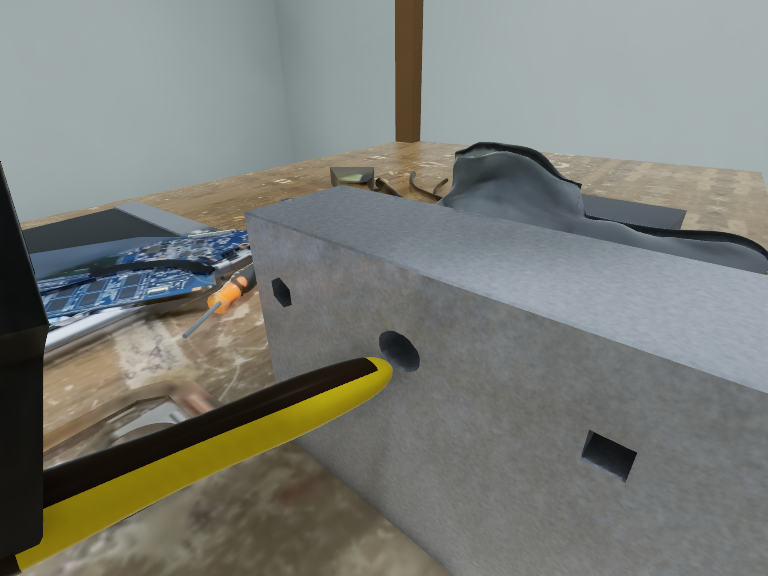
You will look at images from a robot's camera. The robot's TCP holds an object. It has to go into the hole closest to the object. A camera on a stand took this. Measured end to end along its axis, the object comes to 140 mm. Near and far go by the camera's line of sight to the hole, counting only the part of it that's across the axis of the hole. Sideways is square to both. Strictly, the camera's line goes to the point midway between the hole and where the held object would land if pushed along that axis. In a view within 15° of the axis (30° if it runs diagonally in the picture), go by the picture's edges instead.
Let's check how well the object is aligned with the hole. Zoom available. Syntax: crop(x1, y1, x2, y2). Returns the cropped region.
crop(260, 310, 470, 520)
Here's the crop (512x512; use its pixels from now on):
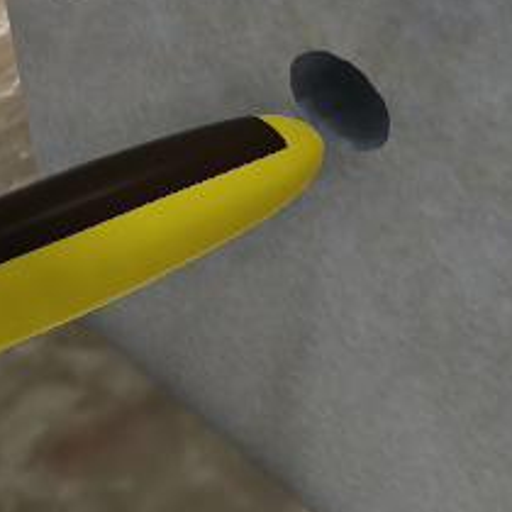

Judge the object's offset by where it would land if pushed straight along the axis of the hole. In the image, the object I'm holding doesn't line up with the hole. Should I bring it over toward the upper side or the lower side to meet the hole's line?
upper

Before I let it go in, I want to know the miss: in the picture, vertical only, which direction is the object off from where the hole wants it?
Down

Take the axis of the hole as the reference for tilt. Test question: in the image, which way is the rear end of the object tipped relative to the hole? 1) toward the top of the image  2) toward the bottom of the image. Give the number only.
1

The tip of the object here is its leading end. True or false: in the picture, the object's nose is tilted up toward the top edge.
False

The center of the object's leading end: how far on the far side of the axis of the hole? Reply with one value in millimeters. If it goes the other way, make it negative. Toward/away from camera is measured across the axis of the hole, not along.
2.7

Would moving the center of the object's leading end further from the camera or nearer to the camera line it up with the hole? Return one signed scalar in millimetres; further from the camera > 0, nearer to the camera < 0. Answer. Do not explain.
-2.7
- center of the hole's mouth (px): [338, 101]
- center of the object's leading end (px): [309, 138]
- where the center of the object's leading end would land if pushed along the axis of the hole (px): [331, 122]
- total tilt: 11 deg
